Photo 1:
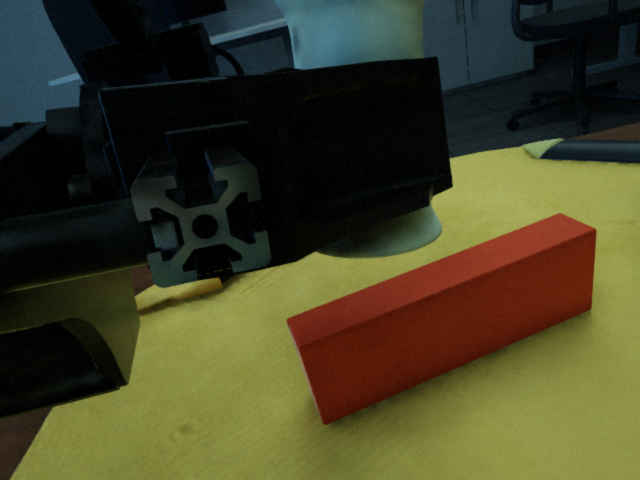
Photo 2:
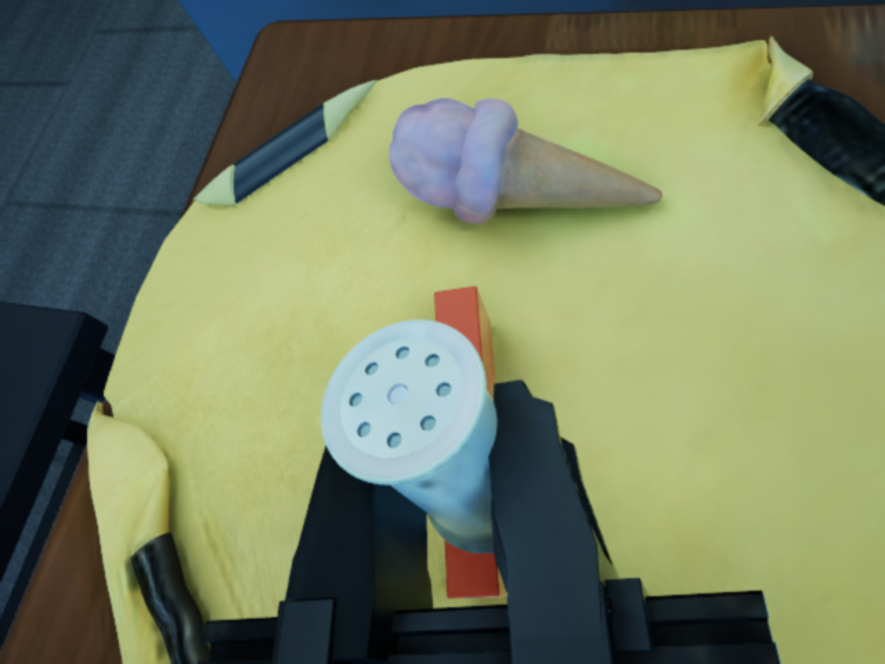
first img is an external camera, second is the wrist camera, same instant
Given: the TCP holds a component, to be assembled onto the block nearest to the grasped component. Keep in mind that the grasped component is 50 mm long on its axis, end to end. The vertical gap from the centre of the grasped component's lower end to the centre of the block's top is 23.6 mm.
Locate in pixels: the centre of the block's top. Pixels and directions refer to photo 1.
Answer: (443, 272)
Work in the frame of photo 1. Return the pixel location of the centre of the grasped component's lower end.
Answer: (372, 235)
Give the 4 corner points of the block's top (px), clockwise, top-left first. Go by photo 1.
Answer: (284, 317), (560, 211), (598, 228), (297, 348)
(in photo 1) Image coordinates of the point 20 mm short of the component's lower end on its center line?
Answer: (364, 143)
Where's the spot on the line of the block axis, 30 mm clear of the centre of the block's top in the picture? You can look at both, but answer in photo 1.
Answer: (431, 168)
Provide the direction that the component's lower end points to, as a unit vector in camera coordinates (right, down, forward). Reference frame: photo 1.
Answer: [0.11, 0.94, 0.32]
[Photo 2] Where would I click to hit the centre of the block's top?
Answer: (462, 427)
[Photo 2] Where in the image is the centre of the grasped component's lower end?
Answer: (486, 486)
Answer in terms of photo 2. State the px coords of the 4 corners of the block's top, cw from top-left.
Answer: (433, 290), (477, 284), (499, 596), (445, 599)
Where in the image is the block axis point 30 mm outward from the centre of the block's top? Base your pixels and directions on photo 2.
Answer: (437, 395)
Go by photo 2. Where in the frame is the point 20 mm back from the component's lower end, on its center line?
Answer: (457, 456)
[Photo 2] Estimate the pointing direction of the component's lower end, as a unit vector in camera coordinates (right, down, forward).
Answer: [0.35, 0.50, 0.79]
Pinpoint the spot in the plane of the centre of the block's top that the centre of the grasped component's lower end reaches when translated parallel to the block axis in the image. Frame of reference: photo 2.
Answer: (501, 500)
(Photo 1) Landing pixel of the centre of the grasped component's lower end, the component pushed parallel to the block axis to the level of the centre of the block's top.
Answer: (388, 318)
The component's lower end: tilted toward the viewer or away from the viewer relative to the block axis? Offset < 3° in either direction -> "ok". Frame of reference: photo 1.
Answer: Toward
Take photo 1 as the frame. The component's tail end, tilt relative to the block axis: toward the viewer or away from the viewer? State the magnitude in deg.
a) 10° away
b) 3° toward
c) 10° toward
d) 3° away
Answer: a
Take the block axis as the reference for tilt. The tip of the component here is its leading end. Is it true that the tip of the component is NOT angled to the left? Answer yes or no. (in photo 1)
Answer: no
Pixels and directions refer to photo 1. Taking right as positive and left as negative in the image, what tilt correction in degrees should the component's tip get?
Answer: 5°
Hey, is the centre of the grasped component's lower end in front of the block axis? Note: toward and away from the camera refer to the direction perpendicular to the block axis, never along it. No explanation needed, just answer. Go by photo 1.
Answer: Yes
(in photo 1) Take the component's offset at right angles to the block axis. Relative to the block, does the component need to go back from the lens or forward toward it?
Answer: Back from the lens, 16.6 mm.
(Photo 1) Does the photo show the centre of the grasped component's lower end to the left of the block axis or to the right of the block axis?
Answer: Left
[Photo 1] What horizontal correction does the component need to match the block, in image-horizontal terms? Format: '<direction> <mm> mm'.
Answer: right 15.4 mm
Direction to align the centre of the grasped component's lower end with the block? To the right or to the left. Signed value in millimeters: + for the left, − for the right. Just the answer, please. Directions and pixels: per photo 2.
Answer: 10.0
